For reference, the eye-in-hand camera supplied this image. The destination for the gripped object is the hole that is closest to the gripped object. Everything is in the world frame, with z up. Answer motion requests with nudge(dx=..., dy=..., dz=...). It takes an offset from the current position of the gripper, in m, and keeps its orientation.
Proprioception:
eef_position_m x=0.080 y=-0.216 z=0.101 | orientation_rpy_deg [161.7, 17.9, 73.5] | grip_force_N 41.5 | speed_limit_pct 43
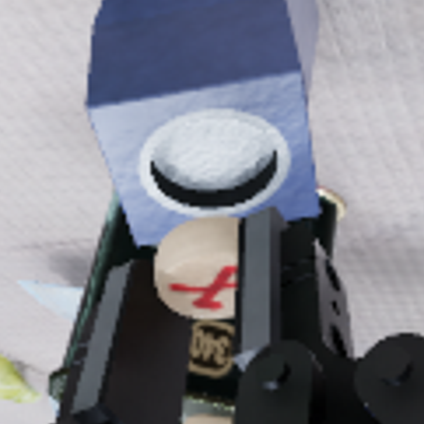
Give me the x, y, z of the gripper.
x=0.080 y=-0.216 z=0.101

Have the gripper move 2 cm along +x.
nudge(dx=0.020, dy=0.000, dz=0.000)
